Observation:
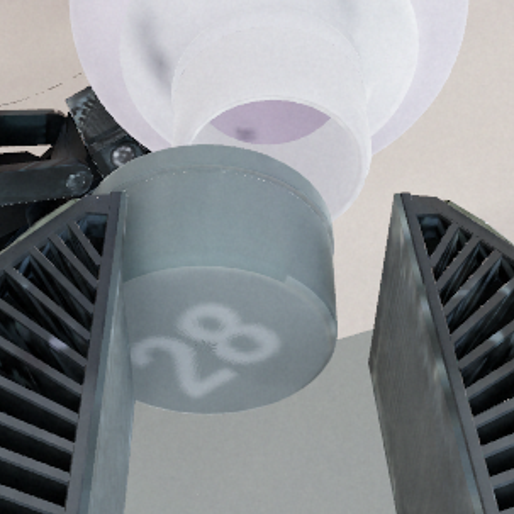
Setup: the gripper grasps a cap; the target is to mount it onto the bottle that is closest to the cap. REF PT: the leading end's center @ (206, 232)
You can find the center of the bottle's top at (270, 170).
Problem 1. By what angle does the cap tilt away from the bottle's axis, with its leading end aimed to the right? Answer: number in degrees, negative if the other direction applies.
-1

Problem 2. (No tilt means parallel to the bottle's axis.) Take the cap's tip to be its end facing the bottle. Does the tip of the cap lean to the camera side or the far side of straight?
It leans to the camera side, by 5°.

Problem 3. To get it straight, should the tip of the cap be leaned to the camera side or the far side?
Lean it 5° to the far side.

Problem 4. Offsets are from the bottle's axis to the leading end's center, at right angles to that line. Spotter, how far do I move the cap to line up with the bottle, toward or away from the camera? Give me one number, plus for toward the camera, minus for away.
+3.7 mm

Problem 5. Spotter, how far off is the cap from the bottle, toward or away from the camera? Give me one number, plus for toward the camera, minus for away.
-3.7 mm
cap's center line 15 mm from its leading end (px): (205, 332)
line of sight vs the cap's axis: 48°
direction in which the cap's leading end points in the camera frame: [0.03, -0.71, 0.71]
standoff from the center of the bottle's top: 7.6 mm
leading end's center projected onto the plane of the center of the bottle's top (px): (208, 192)
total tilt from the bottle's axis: 5°
